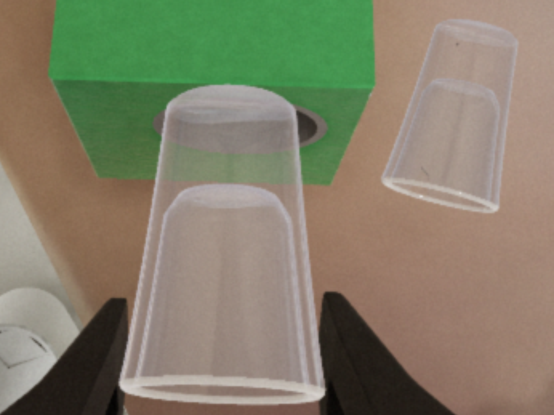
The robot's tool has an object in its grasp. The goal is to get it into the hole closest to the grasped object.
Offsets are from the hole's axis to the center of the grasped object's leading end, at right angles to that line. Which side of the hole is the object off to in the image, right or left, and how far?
Left, 1.8 mm

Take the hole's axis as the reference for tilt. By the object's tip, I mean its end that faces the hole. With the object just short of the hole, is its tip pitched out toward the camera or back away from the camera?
Back away from the camera

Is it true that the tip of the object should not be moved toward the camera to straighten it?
No

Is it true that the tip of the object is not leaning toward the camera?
Yes

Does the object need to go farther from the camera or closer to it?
Farther from the camera, by 15.5 mm.

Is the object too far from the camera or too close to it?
Too close to the camera, by 15.5 mm.
